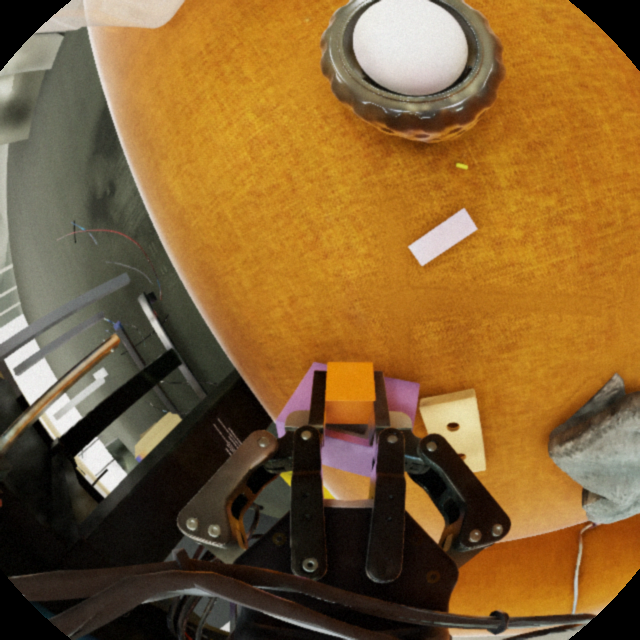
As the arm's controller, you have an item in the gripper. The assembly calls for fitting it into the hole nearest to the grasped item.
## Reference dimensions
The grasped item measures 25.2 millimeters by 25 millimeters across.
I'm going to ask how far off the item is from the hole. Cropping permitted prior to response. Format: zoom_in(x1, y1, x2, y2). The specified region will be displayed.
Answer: zoom_in(290, 340, 400, 450)
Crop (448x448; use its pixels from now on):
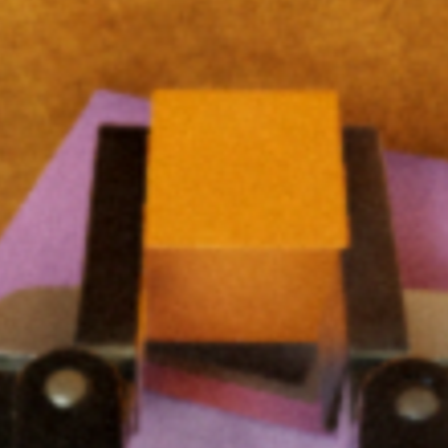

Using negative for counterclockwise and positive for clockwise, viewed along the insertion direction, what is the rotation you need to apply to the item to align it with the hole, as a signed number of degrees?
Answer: +17°

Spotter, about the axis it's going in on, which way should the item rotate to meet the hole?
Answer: Clockwise

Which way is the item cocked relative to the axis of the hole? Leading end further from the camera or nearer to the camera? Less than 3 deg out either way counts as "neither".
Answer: further
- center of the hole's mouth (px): [235, 292]
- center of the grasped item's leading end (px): [238, 266]
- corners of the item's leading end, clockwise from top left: [156, 194], [320, 196], [327, 342], [148, 340]
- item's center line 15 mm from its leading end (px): [242, 209]
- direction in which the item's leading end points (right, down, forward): [0.04, 0.75, 0.66]
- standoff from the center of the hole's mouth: 5.4 mm
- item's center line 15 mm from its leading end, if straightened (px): [243, 192]
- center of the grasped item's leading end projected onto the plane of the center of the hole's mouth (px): [236, 290]
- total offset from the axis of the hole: 0.4 mm
